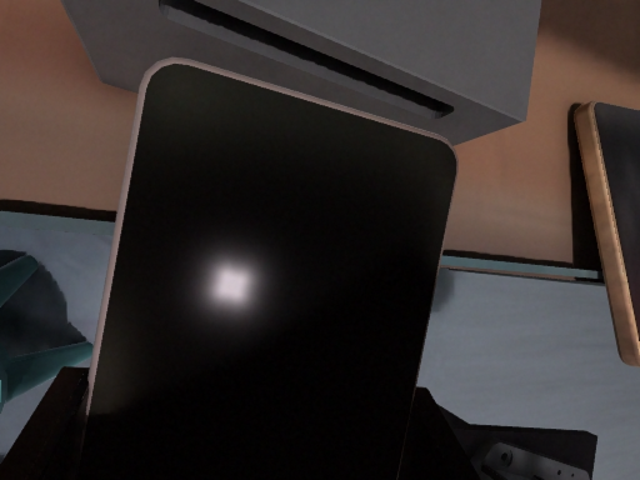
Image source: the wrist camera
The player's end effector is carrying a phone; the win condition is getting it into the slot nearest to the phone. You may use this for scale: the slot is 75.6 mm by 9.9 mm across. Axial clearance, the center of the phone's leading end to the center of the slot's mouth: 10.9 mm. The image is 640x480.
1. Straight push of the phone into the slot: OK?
Not yet. Tilt the phone's back end 5° towards the camera, pivoting on its leading end. Roll it 5° clockwise, as seen from its back end. Shift the phone 0.8 mm left and 4.1 mm away from the camera. Then push it straight in.
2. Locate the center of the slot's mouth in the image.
(325, 67)
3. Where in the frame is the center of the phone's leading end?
(323, 103)
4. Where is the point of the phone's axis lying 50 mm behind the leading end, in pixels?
(283, 315)
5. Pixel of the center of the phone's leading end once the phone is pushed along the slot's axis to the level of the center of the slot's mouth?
(330, 58)
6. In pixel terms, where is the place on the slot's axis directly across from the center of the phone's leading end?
(318, 110)
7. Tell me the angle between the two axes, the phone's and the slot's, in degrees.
5°
